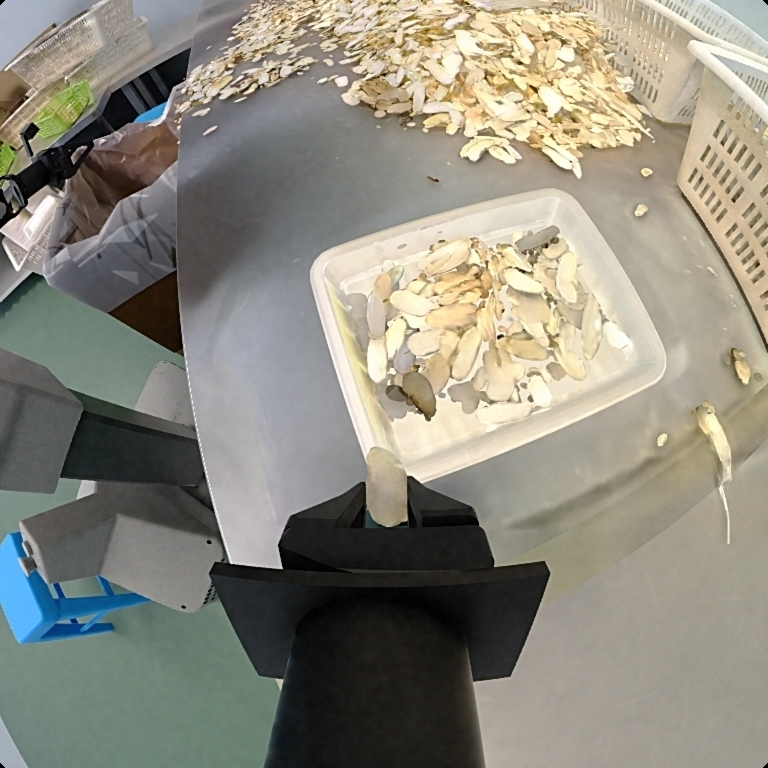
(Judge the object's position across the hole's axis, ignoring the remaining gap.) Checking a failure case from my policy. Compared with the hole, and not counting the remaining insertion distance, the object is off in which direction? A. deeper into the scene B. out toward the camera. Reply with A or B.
B
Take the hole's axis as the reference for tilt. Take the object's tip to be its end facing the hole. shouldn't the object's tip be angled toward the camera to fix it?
no
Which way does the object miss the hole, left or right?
left
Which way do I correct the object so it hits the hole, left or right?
right
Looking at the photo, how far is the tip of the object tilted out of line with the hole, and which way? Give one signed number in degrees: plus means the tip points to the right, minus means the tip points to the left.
-1.7°
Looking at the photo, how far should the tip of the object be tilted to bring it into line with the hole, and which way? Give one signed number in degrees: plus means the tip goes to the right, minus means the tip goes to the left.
1.7°
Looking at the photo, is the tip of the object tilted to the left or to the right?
To the left.
